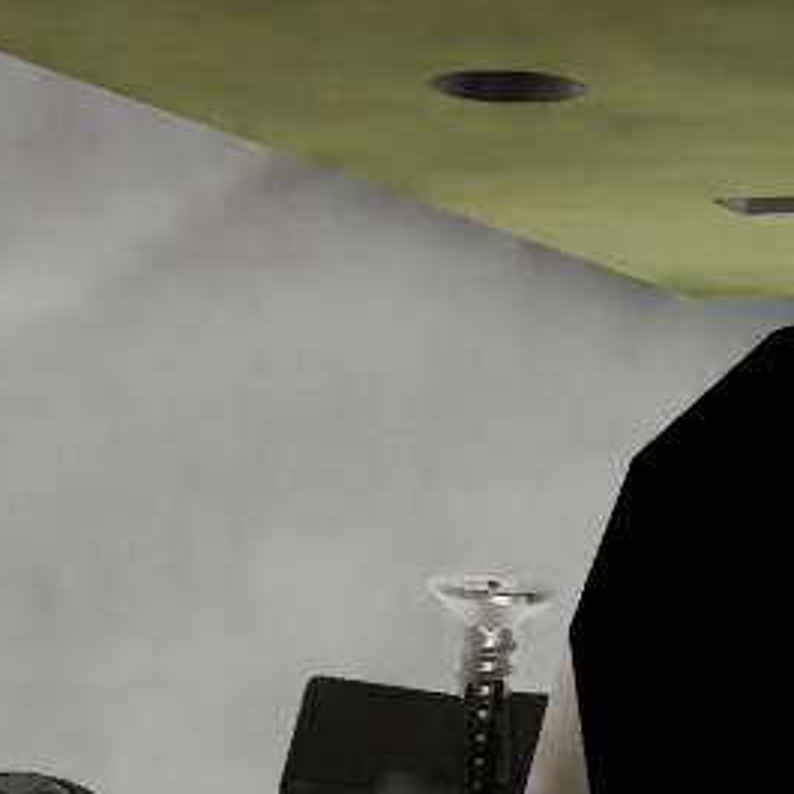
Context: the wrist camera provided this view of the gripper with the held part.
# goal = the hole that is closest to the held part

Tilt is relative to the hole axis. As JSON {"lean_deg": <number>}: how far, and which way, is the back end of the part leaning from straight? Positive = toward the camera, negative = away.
{"lean_deg": -10}
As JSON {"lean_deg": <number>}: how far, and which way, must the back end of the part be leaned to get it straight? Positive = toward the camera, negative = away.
{"lean_deg": 10}
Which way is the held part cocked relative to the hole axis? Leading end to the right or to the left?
Right
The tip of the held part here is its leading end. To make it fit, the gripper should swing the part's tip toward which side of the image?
Left
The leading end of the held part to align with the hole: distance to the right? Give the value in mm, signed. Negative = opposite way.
0
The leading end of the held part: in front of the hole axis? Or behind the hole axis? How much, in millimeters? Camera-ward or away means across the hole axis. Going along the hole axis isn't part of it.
2 mm in front
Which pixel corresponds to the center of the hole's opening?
(507, 87)
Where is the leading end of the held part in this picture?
(492, 584)
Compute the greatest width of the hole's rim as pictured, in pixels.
146
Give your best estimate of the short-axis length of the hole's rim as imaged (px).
30
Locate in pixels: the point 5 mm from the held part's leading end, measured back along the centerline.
(483, 677)
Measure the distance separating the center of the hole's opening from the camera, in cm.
16.1 cm
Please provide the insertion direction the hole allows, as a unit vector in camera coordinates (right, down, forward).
[0.03, -1.00, 0.08]
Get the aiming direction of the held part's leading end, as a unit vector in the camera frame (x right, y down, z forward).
[0.10, -0.99, -0.09]
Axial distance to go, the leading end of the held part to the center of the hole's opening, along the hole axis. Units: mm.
27 mm
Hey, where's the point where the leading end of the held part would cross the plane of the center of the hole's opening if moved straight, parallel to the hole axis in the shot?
(510, 79)
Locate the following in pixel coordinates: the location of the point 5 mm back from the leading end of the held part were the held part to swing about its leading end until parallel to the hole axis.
(489, 679)
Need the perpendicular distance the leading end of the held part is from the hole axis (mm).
2
